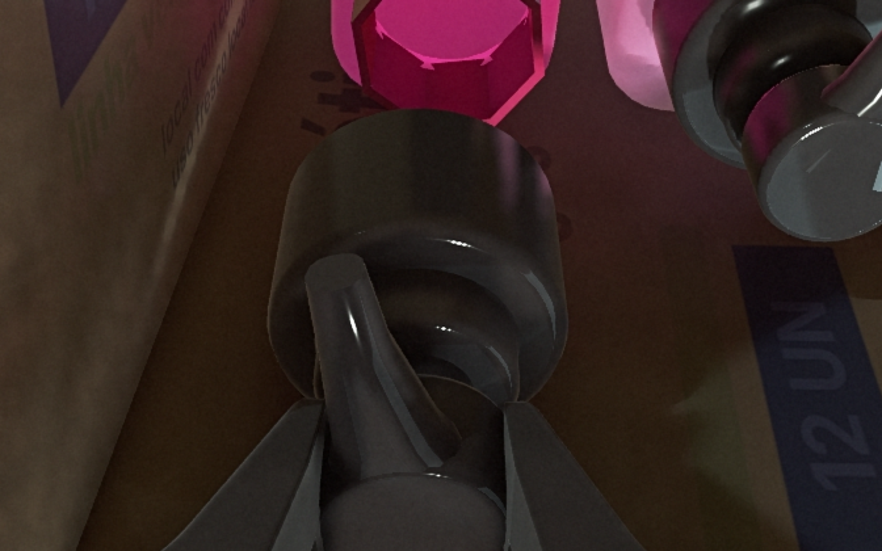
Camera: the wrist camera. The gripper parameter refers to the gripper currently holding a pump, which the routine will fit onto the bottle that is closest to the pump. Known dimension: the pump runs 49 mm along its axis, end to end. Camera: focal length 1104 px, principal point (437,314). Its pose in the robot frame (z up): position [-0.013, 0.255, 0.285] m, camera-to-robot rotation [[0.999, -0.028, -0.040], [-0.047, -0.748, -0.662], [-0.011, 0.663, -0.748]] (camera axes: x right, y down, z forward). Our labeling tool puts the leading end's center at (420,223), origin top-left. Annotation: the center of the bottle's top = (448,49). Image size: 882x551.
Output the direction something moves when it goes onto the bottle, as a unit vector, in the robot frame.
[0.00, 0.00, -1.00]
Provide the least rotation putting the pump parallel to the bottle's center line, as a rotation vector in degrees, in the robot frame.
[-2, 0, 0]
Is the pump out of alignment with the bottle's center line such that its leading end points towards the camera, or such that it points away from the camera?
Towards
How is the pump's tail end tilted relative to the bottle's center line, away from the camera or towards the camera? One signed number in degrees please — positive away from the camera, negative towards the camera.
1.6
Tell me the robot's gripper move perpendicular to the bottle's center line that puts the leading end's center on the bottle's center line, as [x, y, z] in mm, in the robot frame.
[3.9, 7.8, 0.0]
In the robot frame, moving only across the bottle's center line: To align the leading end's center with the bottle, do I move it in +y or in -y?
+y
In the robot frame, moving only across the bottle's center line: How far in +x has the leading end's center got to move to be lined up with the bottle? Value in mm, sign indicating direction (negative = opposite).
3.9
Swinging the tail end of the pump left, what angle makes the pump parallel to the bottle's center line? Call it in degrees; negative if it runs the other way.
0.4
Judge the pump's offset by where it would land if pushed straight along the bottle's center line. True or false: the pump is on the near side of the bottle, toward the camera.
False
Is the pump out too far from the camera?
Yes
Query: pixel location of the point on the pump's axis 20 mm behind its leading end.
(417,329)
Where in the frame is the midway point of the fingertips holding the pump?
(414,444)
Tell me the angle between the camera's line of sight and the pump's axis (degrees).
38.5
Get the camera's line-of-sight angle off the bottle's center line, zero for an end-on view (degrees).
28.1
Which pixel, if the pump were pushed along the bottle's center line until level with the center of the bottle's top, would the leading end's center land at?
(425,96)
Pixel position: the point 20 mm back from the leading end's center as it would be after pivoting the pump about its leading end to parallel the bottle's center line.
(416,325)
